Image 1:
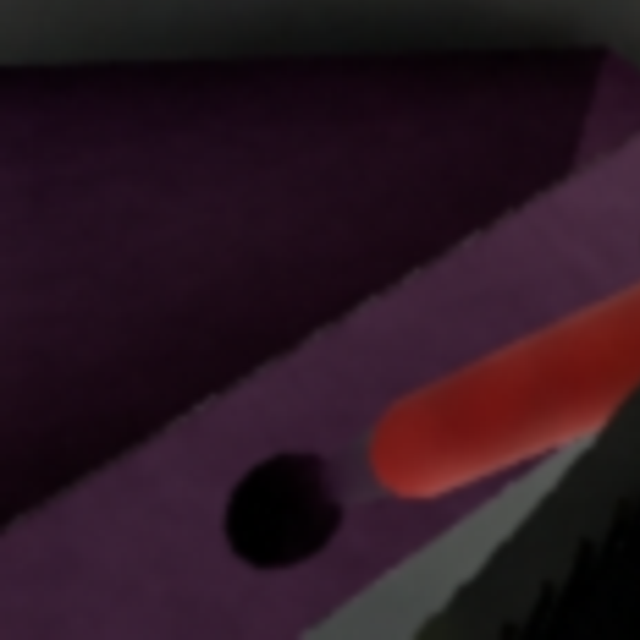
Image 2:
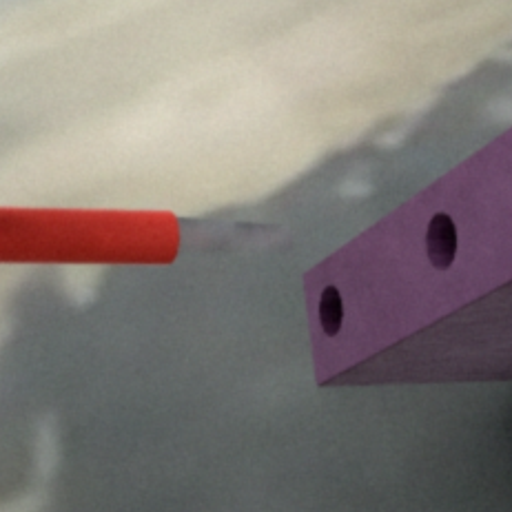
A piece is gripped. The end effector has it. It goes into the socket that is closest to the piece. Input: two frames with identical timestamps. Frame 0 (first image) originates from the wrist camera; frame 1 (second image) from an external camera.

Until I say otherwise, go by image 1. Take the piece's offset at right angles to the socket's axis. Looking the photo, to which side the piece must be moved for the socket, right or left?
Right

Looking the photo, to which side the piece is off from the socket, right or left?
Left

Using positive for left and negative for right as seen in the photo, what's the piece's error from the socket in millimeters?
+1.6 mm

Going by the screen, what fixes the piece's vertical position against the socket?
Bring it higher
